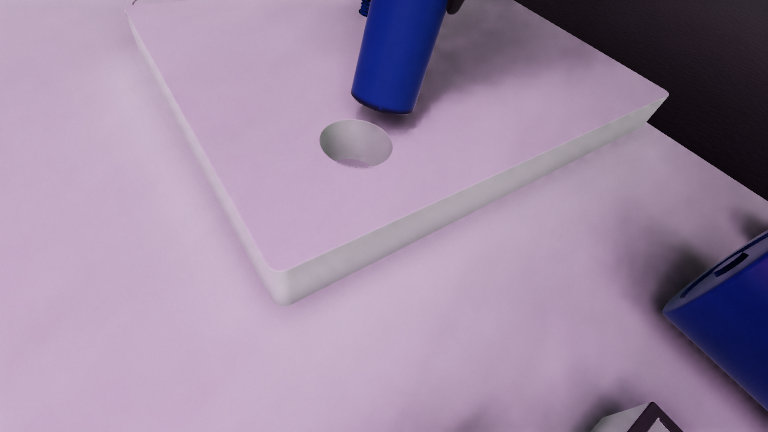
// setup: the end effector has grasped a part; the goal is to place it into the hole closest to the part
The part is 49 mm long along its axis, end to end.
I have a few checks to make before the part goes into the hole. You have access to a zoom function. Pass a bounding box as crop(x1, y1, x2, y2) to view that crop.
crop(280, 0, 500, 220)
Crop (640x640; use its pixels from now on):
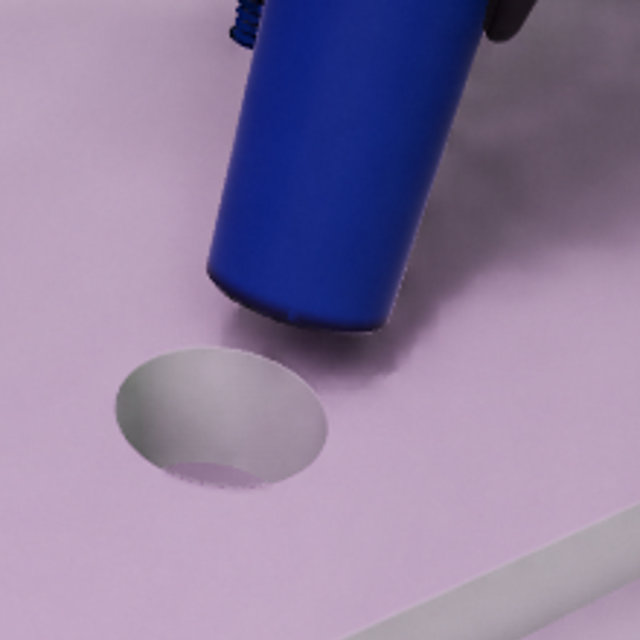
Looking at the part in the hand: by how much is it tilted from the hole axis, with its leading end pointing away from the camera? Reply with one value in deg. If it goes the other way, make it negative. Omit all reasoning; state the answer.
-16
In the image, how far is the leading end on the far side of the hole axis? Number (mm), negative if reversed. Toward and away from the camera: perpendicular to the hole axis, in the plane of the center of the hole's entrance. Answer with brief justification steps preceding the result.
Leading end at [296, 297], hole at [223, 412]
Gap along the axis ≈ 6.3 mm
Pushed straight in, it lands at [285, 360]
Its miss has a component of 61.2 px away from the camera
Scale that way ≈ 7.44 px/mm
Offset = 61.2 / 7.44 = 8.2 mm
Final answer: 8.2
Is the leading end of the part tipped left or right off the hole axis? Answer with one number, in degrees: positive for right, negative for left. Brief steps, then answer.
Leading end at [296, 297]
20 mm back along its center line: [370, 30]
If it were straight, that would be at [342, 43]
The difference has a component of 28.1 px right
At about 14.3 px/mm, that's 28.1 / 14.3 = 2.0 mm
Its upper end leans asin(2.0 / 20) = 6° that way, so its leading end points left
Final answer: -6
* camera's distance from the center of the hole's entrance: 8.9 cm
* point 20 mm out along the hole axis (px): [253, 179]
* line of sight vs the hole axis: 51°
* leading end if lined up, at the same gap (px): [231, 347]
